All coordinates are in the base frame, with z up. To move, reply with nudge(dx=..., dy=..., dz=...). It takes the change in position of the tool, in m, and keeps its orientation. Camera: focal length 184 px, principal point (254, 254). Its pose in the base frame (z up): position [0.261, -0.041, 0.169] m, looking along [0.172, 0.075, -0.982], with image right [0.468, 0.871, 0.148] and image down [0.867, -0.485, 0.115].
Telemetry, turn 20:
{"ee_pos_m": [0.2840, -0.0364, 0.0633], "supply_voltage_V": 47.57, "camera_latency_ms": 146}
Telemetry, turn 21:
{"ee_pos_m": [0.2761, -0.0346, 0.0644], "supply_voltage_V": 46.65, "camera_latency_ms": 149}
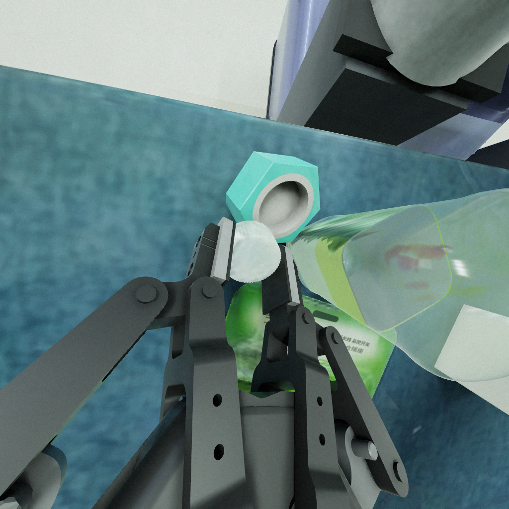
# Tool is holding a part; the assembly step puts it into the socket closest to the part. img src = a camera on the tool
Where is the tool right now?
[0.2761, -0.0346, 0.0644]
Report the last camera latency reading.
149 ms
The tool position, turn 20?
[0.2840, -0.0364, 0.0633]
